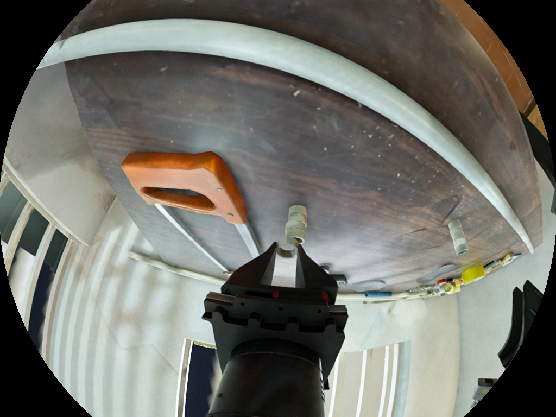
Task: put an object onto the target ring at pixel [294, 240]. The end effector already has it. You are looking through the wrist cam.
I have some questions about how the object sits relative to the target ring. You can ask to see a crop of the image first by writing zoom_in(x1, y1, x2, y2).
zoom_in(250, 180, 350, 280)
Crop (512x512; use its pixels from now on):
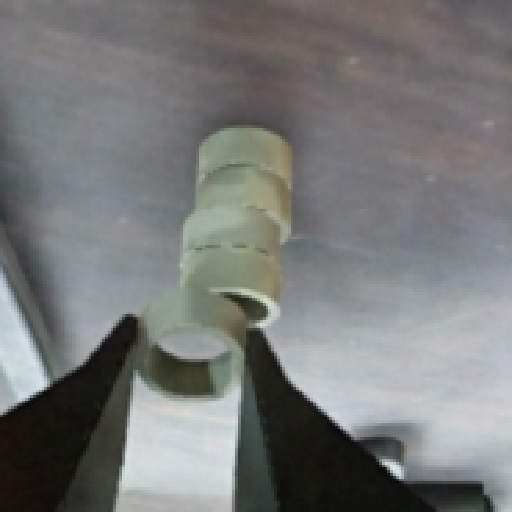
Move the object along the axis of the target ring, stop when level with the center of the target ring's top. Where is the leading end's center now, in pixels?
(197, 283)
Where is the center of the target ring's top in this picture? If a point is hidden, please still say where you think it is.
(229, 310)
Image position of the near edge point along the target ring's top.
(231, 287)
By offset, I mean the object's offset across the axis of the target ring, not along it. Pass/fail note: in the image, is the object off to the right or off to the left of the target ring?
Off to the left
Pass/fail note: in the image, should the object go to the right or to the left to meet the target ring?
To the right
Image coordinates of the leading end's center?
(194, 328)
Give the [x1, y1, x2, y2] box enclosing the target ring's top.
[179, 287, 279, 332]
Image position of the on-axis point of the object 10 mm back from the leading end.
(190, 364)
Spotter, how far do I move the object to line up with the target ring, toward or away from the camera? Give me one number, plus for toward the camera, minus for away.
-11.8 mm
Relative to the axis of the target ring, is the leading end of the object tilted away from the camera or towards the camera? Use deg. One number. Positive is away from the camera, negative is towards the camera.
+22.3
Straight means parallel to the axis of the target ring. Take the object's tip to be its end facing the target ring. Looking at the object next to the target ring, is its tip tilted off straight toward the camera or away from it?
Its tip is tilted off away from the camera.
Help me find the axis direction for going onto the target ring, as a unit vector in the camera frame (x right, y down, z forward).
[0.09, -0.81, 0.57]
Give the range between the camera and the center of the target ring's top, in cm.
20.6 cm
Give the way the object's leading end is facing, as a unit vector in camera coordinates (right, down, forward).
[0.10, -0.53, 0.84]
